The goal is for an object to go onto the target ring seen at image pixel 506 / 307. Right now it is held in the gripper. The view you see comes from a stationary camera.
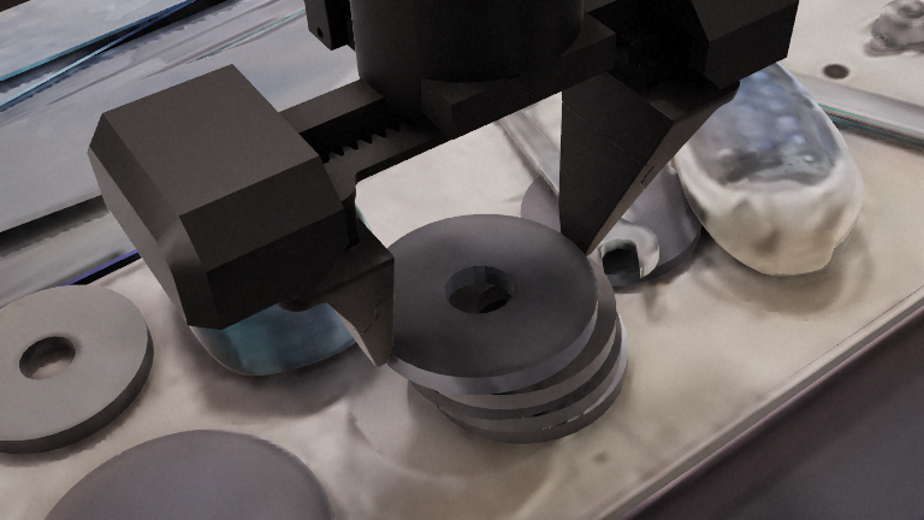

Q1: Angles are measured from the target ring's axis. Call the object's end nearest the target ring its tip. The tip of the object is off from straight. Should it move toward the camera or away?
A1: away
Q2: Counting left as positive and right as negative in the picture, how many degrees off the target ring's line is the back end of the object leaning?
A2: -2°
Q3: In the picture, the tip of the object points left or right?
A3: left
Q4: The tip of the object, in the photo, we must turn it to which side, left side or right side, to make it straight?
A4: right
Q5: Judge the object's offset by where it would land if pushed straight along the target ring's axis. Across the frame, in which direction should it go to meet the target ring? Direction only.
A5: right
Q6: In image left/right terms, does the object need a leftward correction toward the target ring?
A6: No
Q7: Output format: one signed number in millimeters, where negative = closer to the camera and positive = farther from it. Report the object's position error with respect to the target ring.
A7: -14
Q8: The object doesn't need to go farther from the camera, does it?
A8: Yes, it does.
